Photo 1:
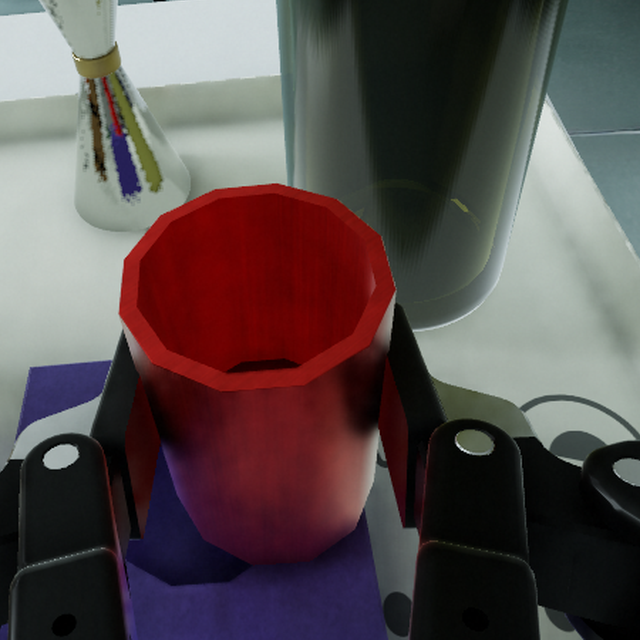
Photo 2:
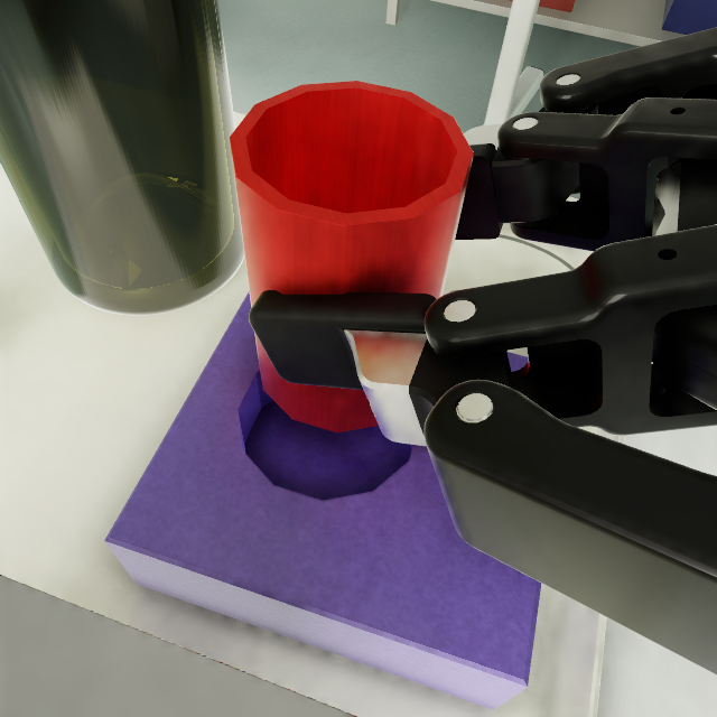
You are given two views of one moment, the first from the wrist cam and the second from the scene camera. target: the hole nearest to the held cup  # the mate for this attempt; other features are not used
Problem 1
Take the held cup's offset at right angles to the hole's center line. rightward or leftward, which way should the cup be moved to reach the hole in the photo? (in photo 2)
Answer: leftward
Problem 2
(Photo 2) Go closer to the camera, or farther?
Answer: Closer.
